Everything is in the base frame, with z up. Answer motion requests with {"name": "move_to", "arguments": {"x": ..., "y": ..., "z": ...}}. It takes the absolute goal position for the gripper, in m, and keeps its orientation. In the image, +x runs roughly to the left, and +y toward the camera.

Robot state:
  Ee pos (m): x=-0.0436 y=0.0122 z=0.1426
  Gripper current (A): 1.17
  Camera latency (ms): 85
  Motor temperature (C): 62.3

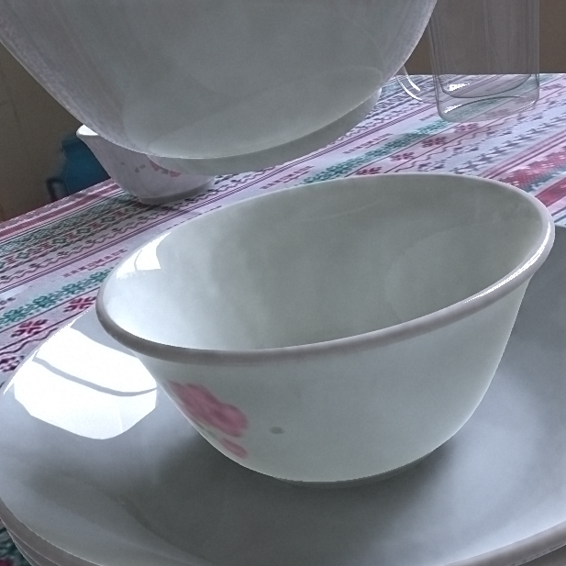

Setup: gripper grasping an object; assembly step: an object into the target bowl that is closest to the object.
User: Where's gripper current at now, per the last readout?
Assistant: 1.17 A

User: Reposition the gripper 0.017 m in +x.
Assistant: {"name": "move_to", "arguments": {"x": -0.0266, "y": 0.0122, "z": 0.1426}}
